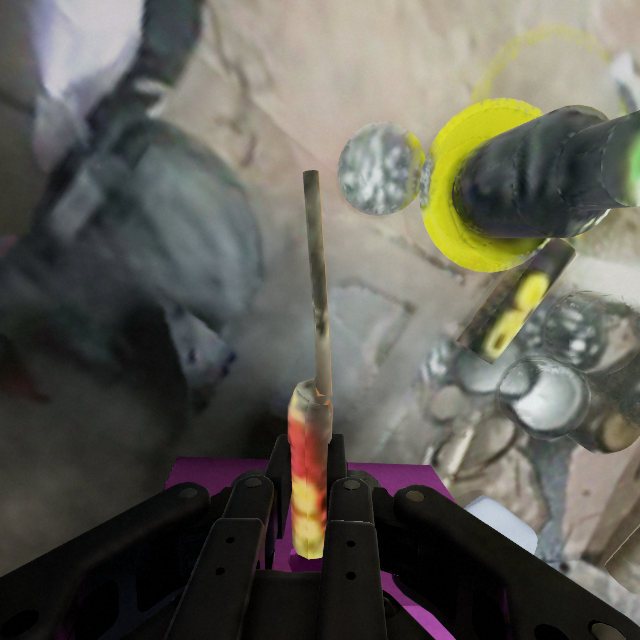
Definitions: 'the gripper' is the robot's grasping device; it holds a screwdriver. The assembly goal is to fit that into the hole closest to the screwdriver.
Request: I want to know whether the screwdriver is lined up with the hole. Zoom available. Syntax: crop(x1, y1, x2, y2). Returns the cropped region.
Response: crop(180, 370, 430, 620)
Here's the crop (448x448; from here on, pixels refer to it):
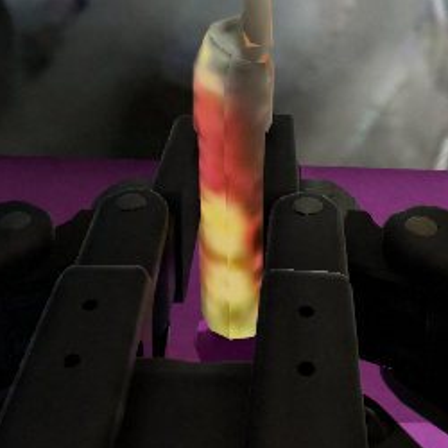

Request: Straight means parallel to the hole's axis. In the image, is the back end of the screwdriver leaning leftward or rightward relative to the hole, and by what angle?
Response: Leftward, 8°

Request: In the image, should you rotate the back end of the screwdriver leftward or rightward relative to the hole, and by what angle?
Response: Rightward, 8°

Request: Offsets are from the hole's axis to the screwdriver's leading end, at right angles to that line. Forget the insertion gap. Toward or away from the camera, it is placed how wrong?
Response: Too much toward the camera

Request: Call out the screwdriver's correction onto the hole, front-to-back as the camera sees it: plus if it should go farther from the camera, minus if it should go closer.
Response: +4.0 mm

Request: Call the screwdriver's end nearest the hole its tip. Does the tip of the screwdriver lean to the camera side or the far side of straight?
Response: It leans to the far side, by 2°.

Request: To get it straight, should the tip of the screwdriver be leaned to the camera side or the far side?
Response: Lean it 2° to the camera side.

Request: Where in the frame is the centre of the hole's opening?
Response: [231, 341]

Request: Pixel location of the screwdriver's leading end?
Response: [238, 308]

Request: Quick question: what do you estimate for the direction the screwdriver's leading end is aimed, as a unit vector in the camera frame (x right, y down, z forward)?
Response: [0.02, 0.97, 0.23]

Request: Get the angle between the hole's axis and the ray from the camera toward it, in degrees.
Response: 45 deg

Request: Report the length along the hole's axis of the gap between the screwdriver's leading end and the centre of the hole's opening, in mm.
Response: 13.9 mm

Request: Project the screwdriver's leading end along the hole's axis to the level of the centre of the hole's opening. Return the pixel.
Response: [232, 355]

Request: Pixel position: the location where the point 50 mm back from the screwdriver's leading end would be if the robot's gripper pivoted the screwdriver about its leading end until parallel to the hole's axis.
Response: [262, 124]
